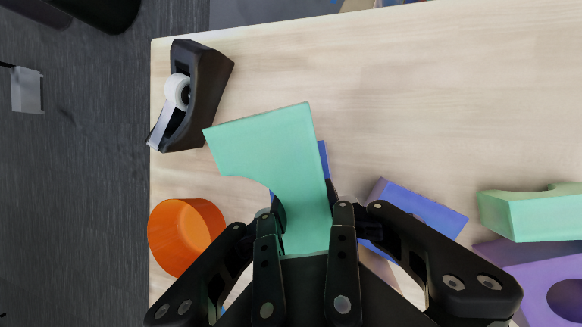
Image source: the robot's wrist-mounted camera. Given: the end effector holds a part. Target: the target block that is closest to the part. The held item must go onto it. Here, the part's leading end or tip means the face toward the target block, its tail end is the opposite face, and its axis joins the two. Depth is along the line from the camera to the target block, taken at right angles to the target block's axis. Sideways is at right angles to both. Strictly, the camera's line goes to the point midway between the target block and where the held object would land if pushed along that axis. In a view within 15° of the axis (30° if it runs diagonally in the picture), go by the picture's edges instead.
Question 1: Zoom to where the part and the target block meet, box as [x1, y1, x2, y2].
[110, 40, 380, 310]
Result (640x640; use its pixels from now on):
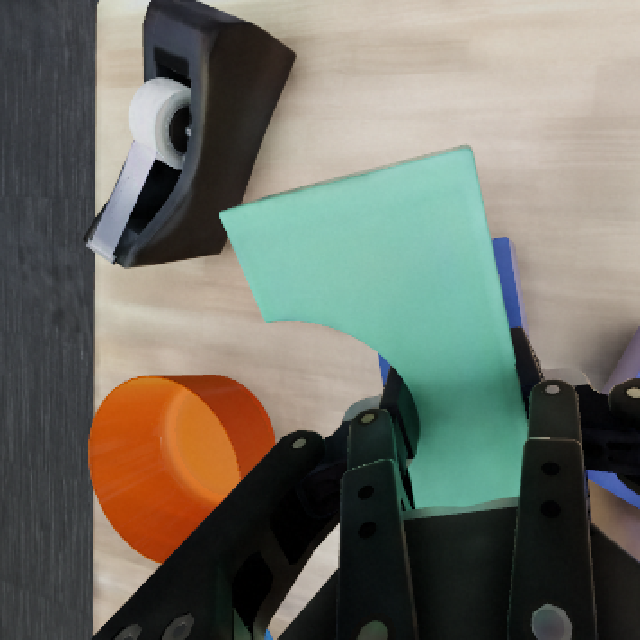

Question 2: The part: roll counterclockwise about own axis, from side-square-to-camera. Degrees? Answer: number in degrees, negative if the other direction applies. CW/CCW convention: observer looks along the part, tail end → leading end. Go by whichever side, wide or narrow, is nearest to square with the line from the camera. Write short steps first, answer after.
Across its leading end, its midline runs from (337, 366) to (510, 334)
Square to the camera, that would run from (332, 334) to (508, 367)
So it's rolled about 24° counterclockwise
Final answer: +24

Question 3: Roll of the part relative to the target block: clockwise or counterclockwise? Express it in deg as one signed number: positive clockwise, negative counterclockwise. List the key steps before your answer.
Across its leading end, its midline runs from (337, 366) to (510, 334)
Matched to the target block, that would run from (336, 364) to (510, 336)
So it's rolled about 1° counterclockwise
Final answer: -1

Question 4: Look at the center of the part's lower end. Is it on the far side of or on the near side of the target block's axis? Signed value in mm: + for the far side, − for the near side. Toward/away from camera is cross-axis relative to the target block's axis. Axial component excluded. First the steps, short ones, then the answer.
Leading end at (420, 351), target block at (443, 324)
Gap along the axis ≈ 33.3 mm
Pushed straight on, it lands at (440, 337)
Its miss has a component of 9.0 px to the far side
Scale that way ≈ 1.92 px/mm
Offset = 9.0 / 1.92 = 4.7 mm
Final answer: +4.7

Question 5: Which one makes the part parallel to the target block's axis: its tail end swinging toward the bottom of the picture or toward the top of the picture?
Up

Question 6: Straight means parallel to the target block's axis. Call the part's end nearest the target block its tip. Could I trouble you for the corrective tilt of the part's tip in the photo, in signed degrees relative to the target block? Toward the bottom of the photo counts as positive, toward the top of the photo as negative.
+21°

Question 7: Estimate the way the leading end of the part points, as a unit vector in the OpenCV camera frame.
[0.07, -0.36, 0.93]

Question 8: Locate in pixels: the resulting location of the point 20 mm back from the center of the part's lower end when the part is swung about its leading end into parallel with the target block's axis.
(404, 362)

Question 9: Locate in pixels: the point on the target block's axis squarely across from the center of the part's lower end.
(423, 335)
